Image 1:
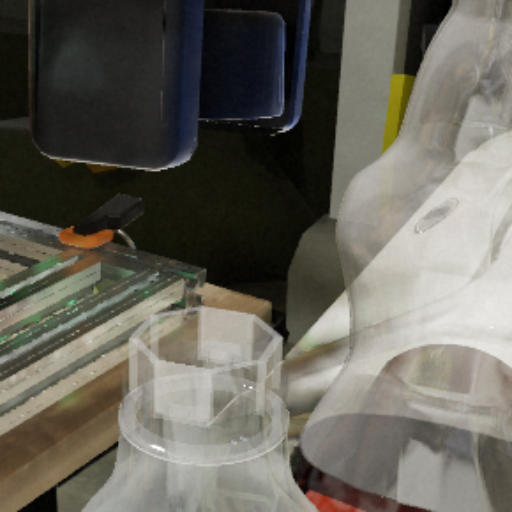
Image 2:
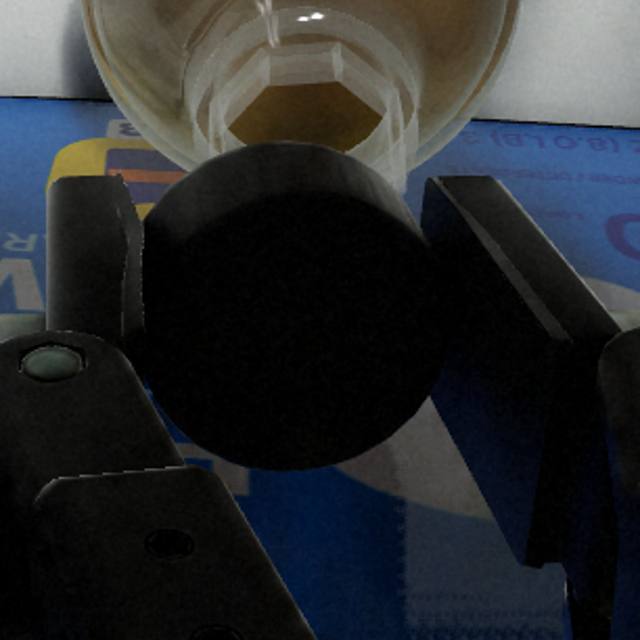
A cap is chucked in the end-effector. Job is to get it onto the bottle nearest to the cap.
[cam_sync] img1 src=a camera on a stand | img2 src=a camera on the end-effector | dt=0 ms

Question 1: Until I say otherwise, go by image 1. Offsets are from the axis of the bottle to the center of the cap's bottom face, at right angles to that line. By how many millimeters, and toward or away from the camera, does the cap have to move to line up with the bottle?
2 mm away from the camera.
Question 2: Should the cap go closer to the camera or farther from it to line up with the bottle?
Farther
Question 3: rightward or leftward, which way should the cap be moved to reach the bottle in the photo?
rightward
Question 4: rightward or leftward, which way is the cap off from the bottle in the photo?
leftward
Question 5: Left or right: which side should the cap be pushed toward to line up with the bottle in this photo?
right
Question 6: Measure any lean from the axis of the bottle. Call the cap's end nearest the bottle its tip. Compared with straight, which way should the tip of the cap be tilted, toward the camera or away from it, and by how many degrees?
Away from the camera, 10°
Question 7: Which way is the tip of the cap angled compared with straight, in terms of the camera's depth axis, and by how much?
Toward the camera, 10°
